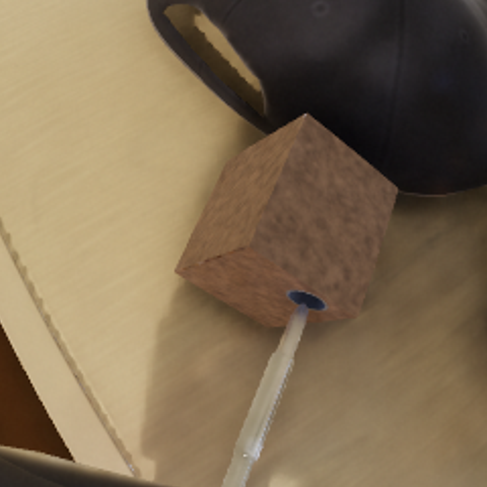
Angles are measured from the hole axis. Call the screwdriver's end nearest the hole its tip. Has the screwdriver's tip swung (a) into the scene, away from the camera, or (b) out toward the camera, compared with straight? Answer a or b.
a
